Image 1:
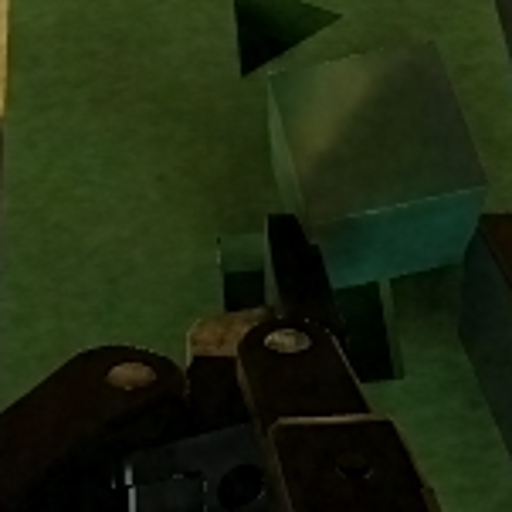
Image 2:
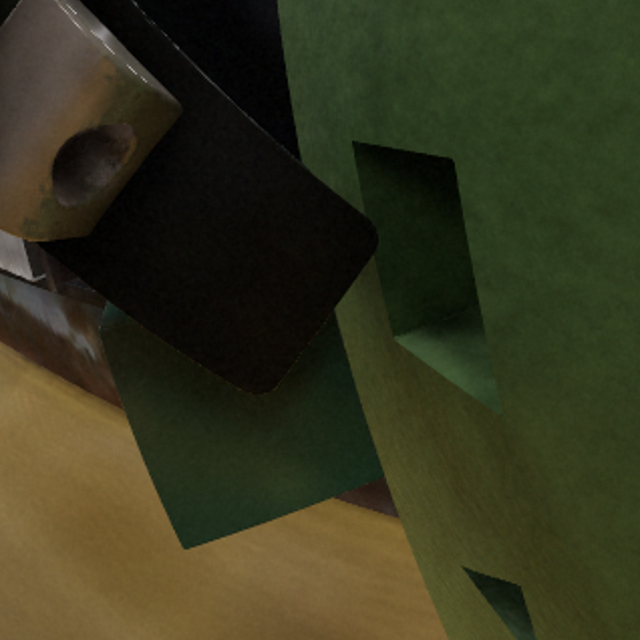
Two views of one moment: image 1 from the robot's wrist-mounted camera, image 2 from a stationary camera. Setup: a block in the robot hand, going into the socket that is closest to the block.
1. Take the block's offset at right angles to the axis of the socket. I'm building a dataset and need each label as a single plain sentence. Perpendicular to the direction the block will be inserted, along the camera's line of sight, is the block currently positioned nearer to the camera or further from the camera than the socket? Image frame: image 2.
It is positioned further from the camera.
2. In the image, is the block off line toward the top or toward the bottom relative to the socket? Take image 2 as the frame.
Toward the bottom
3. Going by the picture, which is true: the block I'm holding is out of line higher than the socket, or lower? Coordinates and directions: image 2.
lower
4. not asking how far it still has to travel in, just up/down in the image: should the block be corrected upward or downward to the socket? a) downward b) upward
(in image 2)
b
